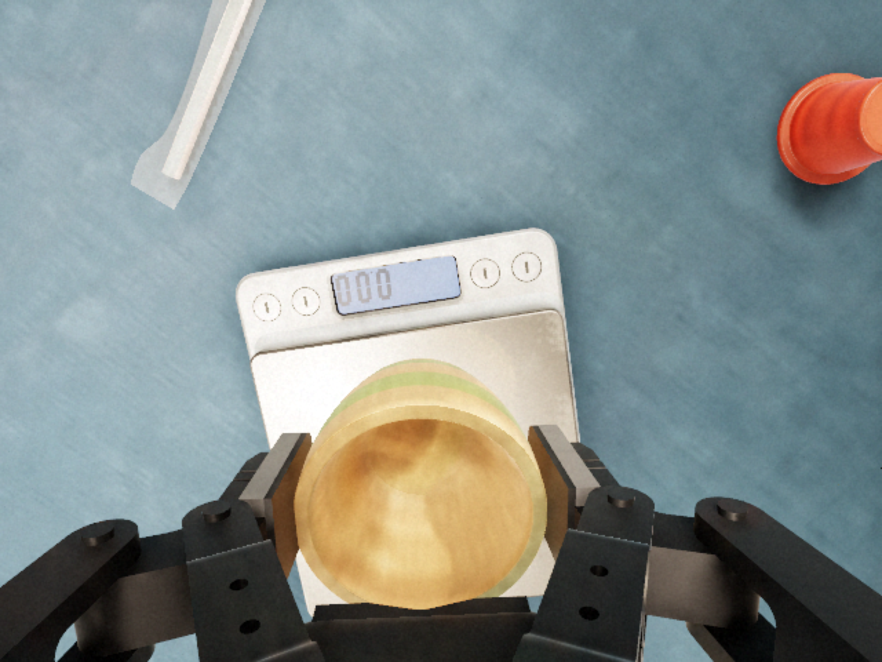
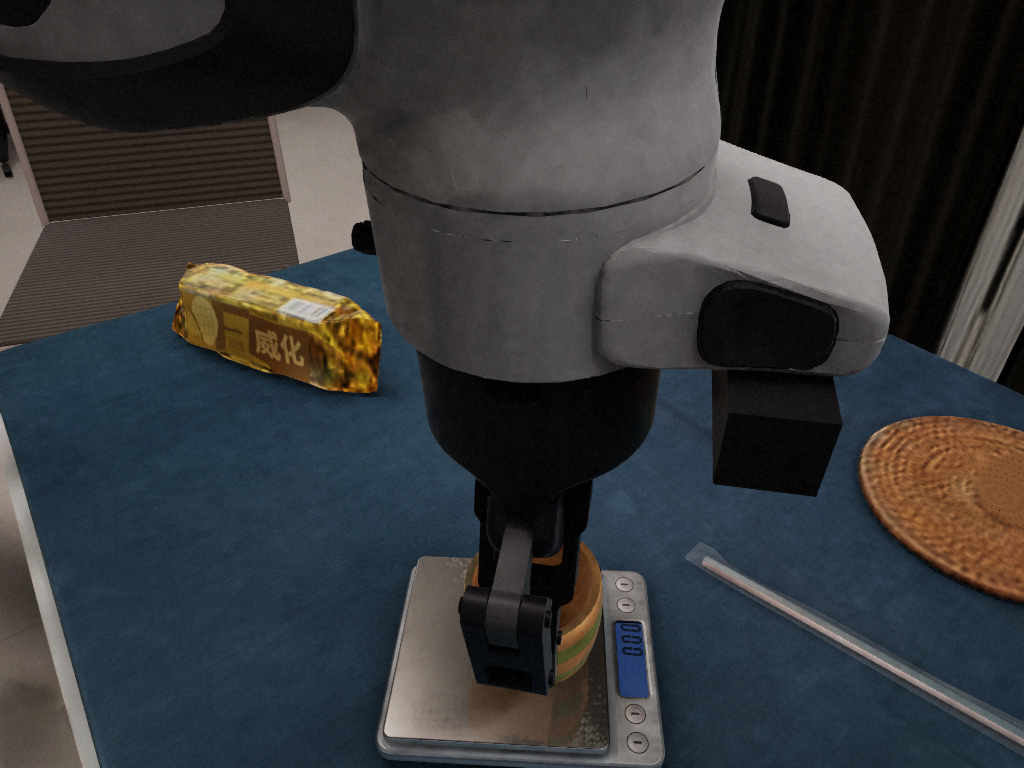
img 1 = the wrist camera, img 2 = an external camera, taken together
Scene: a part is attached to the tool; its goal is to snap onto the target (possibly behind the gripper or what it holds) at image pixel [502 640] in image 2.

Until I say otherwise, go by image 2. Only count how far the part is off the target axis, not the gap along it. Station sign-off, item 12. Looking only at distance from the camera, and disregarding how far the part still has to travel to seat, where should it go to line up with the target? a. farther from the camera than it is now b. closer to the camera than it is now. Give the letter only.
a
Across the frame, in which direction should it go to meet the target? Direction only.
left
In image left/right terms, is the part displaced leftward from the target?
No
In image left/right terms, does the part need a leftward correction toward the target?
Yes
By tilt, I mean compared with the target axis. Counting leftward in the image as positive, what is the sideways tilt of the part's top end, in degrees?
6.3°
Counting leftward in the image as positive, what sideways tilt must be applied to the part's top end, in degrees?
-6.3°
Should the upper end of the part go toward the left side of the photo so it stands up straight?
No
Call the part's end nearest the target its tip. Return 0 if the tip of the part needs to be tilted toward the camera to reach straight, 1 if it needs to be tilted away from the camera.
0
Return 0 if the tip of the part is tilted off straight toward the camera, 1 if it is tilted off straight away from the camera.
1
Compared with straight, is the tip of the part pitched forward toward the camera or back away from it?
The tip is pitched back away from the camera.
